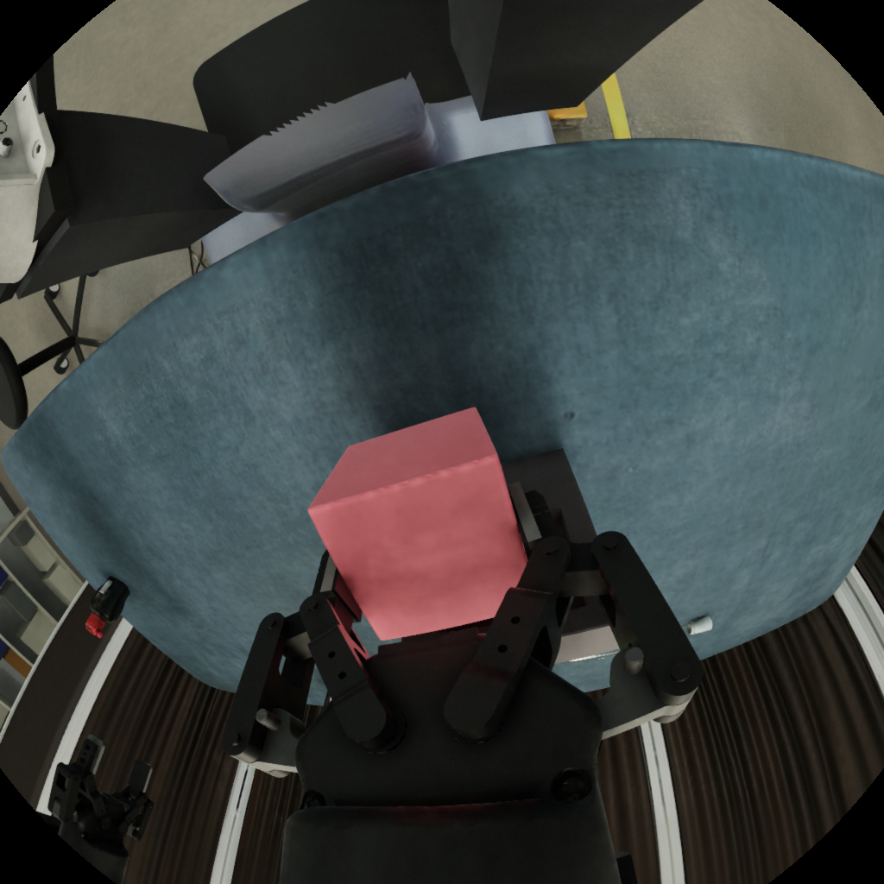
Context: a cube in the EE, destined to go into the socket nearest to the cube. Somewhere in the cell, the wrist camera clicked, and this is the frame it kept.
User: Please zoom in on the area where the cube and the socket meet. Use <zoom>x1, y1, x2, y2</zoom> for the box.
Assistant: <zoom>230, 360, 620, 750</zoom>
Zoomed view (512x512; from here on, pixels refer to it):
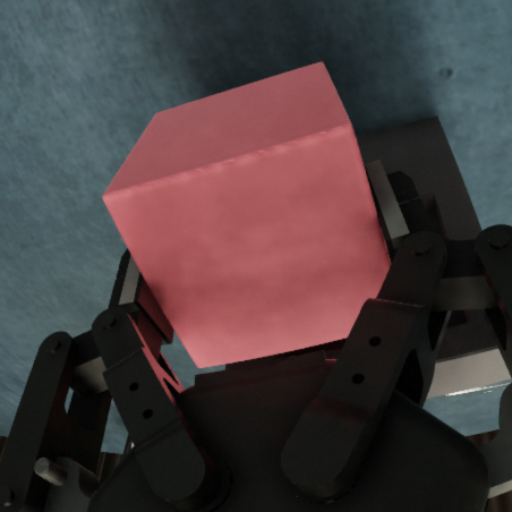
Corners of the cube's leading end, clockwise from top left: x=217, y=255, x=370, y=214, x=404, y=323, x=197, y=370

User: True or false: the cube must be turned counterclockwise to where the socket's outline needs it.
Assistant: False

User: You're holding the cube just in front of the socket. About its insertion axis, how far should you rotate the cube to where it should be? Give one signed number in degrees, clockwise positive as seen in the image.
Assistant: +6°
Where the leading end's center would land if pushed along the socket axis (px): x=302, y=299

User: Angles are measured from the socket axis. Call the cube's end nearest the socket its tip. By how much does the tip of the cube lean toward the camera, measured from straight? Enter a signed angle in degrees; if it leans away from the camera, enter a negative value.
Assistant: 12°
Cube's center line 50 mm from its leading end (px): x=251, y=173
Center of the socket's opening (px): x=363, y=269
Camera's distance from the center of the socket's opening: 20.0 cm
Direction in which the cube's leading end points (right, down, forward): [0.30, 0.90, 0.30]
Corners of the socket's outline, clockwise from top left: x=280, y=225, x=433, y=191, x=470, y=322, x=273, y=358
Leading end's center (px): x=295, y=285

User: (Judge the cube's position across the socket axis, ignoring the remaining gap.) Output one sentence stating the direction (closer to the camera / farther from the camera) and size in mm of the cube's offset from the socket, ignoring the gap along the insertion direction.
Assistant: The cube is 3.1 mm closer to the camera.

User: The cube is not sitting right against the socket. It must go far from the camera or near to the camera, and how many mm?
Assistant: Far from the camera, by 3.1 mm.
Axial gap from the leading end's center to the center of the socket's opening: 9.4 mm

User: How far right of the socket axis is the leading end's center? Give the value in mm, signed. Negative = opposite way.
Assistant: -26.7

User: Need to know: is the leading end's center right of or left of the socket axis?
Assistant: Left
